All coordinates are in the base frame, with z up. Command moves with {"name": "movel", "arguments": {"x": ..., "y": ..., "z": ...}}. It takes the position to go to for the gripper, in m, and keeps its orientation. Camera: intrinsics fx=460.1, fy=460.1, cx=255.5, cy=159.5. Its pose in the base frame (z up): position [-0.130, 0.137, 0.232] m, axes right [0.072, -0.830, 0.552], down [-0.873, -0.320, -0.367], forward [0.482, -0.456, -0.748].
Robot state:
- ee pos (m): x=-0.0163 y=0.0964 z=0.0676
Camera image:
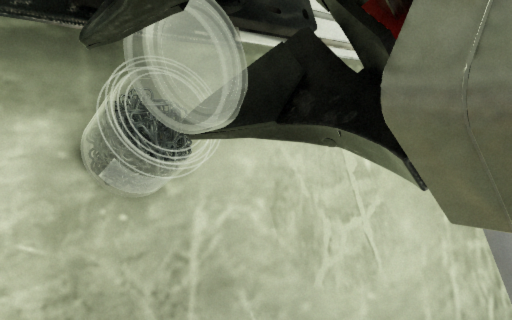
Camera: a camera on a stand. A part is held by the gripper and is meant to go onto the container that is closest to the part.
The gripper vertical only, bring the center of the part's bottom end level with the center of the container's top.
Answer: {"name": "movel", "arguments": {"x": -0.0163, "y": 0.0964, "z": 0.0368}}
